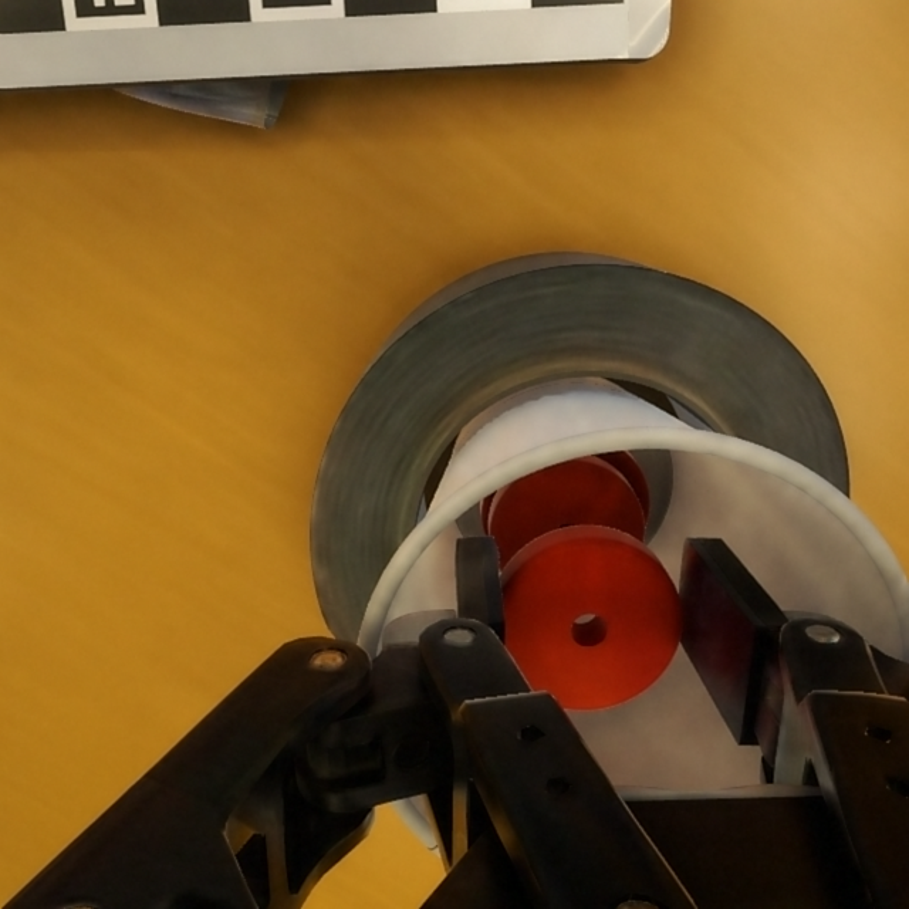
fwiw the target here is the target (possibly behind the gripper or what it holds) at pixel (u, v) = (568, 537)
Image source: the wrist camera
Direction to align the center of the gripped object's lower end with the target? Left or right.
Right
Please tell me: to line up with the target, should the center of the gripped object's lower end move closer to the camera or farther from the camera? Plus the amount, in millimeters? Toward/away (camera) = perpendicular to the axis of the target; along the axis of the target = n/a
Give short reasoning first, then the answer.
Leading end at (580, 607), target at (568, 537)
Gap along the axis ≈ 29.9 mm
Pushed straight on, it lands at (562, 547)
Its miss has a component of 8.2 px farther from the camera
Scale that way ≈ 3.87 px/mm
Offset = 8.2 / 3.87 = 2.1 mm
Final answer: 2.1 mm closer
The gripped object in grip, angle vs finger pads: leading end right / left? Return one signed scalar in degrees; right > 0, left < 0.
0
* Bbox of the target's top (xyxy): [491, 464, 645, 605]
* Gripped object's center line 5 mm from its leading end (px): (584, 618)
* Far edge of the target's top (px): (589, 603)
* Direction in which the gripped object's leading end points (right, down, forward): [-0.02, -0.28, 0.96]
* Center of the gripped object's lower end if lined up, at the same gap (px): (587, 595)
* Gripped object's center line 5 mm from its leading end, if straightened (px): (584, 619)
